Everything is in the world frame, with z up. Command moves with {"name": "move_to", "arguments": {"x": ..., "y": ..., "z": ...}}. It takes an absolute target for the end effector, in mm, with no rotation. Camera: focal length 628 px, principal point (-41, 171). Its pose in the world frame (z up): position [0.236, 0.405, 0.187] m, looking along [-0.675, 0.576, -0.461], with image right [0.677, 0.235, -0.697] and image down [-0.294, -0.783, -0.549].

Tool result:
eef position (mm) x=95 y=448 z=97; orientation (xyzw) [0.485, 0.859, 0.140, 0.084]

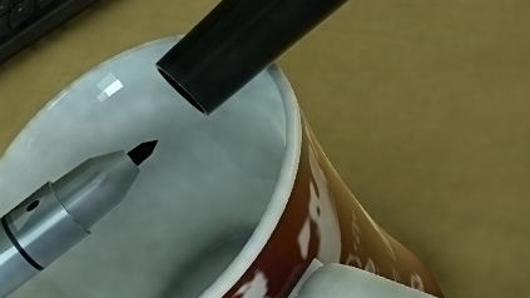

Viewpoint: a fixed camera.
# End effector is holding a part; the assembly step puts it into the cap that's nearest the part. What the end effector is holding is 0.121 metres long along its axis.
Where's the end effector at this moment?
x=95 y=448 z=97
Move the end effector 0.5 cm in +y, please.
{"name": "move_to", "arguments": {"x": 95, "y": 453, "z": 97}}
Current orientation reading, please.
[0.485, 0.859, 0.140, 0.084]
